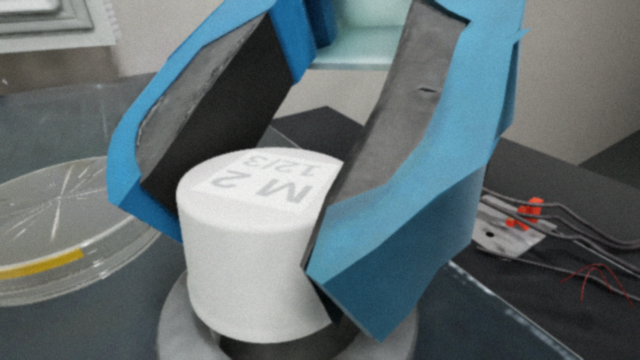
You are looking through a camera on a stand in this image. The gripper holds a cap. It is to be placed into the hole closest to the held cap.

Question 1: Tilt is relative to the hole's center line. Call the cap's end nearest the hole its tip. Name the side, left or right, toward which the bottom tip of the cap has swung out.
left
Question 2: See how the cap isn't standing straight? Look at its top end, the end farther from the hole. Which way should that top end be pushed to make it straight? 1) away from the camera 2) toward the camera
2
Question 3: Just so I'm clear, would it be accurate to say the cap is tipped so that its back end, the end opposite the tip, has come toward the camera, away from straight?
No
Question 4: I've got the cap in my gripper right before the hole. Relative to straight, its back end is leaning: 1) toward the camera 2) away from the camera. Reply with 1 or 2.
2
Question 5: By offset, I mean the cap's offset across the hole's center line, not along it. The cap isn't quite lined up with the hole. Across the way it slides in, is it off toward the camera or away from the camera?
toward
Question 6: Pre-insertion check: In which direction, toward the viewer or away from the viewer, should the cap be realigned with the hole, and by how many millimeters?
Away from the viewer, 1.2 mm
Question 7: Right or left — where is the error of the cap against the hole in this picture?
Left
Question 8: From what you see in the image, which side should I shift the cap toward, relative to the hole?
The right
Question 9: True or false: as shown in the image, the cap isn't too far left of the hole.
False
